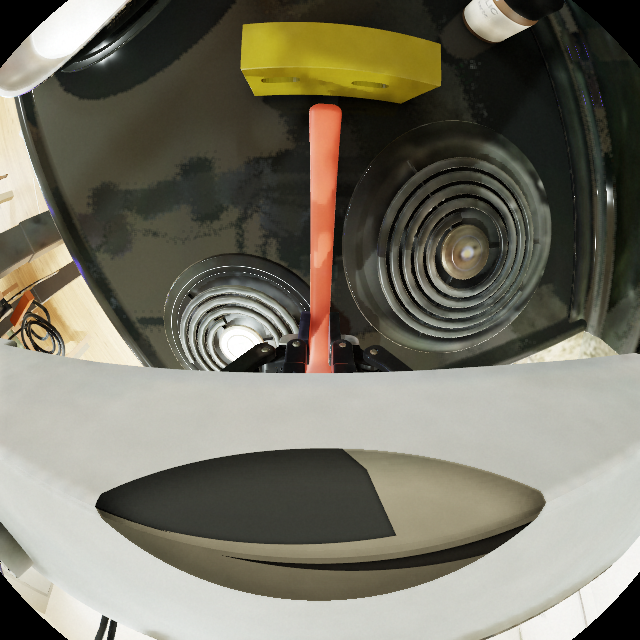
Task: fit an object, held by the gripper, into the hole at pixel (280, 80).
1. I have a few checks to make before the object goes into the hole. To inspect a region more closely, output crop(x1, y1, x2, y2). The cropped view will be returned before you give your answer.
crop(200, 10, 420, 230)
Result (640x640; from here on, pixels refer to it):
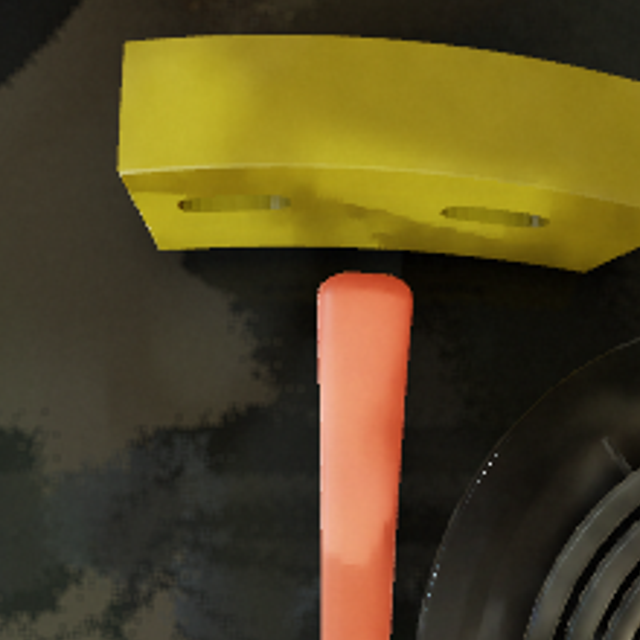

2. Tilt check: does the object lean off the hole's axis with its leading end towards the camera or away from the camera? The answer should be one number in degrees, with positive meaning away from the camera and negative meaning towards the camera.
3

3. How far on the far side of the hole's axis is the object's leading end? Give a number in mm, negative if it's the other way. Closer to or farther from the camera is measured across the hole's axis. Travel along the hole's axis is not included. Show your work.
Leading end at [365, 275], hole at [234, 203]
Gap along the axis ≈ 16.1 mm
Pushed straight in, it lands at [367, 209]
Its miss has a component of 6.1 px away from the camera
Scale that way ≈ 1.29 px/mm
Offset = 6.1 / 1.29 = 4.7 mm
Answer: 4.7

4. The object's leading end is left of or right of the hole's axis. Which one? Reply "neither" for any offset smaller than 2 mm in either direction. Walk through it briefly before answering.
Leading end at [365, 275], hole at [234, 203]
Gap along the axis ≈ 16.1 mm
Pushed straight in, it lands at [367, 209]
Its miss has a component of 133.5 px right
Scale that way ≈ 4.82 px/mm
Offset = 133.5 / 4.82 = 27.7 mm
Answer: right

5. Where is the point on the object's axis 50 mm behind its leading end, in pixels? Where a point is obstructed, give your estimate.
[359, 492]

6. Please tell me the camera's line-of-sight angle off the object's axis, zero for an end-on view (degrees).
74 degrees
